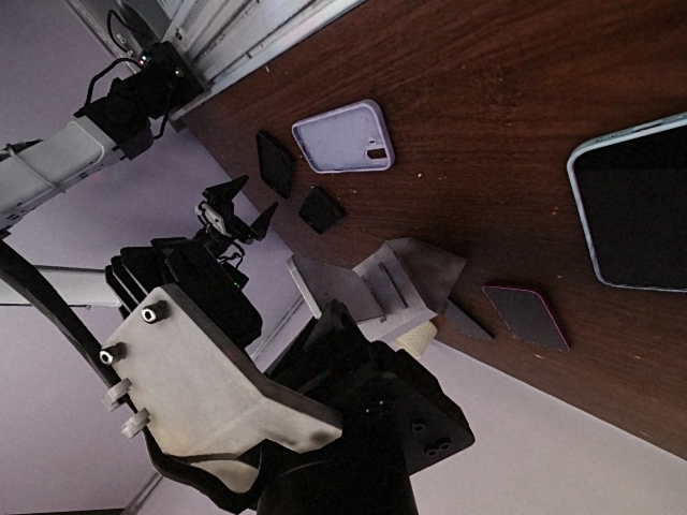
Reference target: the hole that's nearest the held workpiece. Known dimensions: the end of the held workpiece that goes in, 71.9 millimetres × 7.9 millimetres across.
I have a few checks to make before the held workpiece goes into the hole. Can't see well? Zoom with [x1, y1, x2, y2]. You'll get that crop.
[220, 190, 410, 380]
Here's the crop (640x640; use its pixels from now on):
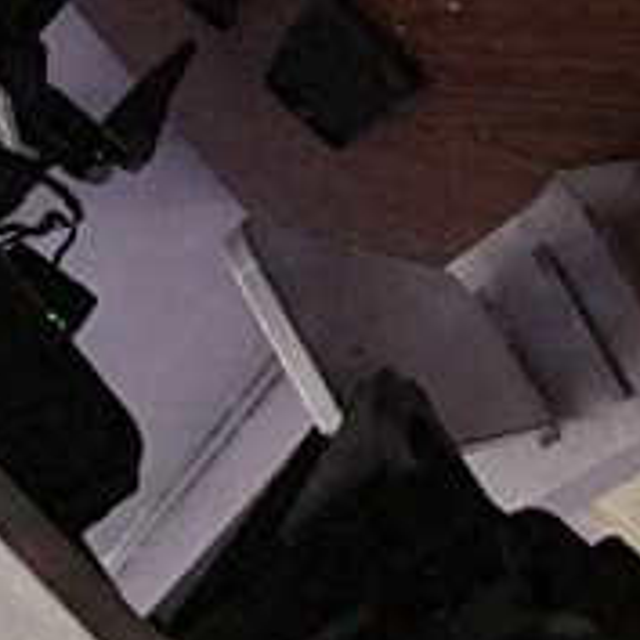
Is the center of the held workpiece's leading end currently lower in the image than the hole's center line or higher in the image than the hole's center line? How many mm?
Higher, 2.2 mm
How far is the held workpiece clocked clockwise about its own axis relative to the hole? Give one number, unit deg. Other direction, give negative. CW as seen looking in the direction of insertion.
-4
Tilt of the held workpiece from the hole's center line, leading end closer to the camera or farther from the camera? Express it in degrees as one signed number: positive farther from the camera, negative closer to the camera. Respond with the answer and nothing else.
13
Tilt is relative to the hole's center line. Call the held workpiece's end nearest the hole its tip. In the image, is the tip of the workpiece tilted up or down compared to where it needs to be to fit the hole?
up
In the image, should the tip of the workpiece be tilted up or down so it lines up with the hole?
down
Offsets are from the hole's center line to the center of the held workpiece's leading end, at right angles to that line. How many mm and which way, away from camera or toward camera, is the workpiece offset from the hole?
3.3 mm away from the camera.
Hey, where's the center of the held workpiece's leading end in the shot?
(499, 350)
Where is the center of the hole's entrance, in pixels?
(512, 362)
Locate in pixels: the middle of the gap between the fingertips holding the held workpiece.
(371, 409)
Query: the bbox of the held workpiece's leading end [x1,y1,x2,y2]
[452, 285, 550, 419]
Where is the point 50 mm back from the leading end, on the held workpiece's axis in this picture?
(450, 347)
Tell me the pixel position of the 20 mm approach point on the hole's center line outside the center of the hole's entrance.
(487, 351)
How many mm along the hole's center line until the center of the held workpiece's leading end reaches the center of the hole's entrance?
Hard to tell at this size: about 0 to 14 mm. A closer look would help.
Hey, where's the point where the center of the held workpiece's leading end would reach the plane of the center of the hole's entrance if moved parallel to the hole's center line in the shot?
(508, 354)
